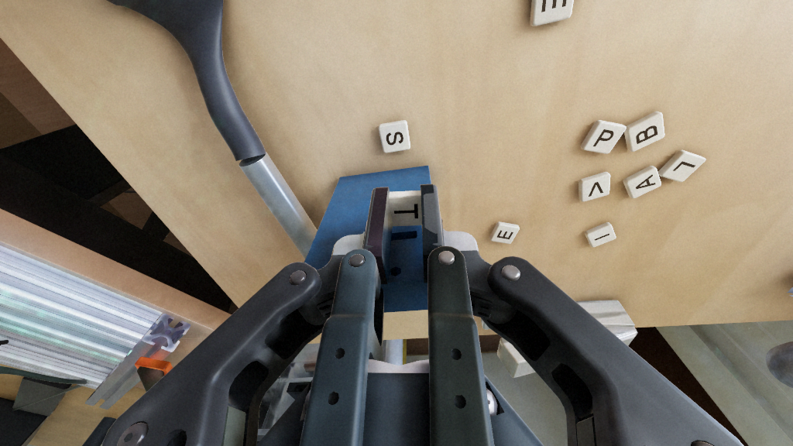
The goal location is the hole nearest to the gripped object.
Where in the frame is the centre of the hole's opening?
(396, 236)
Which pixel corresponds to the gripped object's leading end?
(407, 223)
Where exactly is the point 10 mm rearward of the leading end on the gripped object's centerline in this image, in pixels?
(406, 208)
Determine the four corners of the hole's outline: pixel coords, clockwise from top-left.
(377, 234), (416, 230), (417, 238), (376, 242)
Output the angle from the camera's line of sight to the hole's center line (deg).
50
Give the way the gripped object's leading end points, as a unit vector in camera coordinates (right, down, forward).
[0.08, 0.73, 0.68]
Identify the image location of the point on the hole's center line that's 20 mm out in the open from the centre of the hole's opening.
(390, 203)
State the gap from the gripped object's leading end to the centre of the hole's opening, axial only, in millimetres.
4
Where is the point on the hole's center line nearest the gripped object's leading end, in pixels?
(395, 229)
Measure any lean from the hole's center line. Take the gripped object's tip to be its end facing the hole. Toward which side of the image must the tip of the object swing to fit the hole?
Right
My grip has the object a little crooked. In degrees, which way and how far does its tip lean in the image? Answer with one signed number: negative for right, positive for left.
4°
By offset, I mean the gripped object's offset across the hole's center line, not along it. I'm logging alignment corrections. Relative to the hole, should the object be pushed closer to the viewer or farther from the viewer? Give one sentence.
It should be pushed closer to the viewer.
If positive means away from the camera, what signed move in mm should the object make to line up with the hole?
-3 mm
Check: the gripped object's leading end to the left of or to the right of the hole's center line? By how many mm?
6 mm right
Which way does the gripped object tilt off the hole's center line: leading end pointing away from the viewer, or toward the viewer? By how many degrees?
6° away
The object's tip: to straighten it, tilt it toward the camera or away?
Toward, by 6°.
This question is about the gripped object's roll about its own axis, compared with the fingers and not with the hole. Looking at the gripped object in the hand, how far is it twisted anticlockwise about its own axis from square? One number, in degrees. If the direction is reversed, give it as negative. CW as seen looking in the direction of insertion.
0
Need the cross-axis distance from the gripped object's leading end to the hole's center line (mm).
7
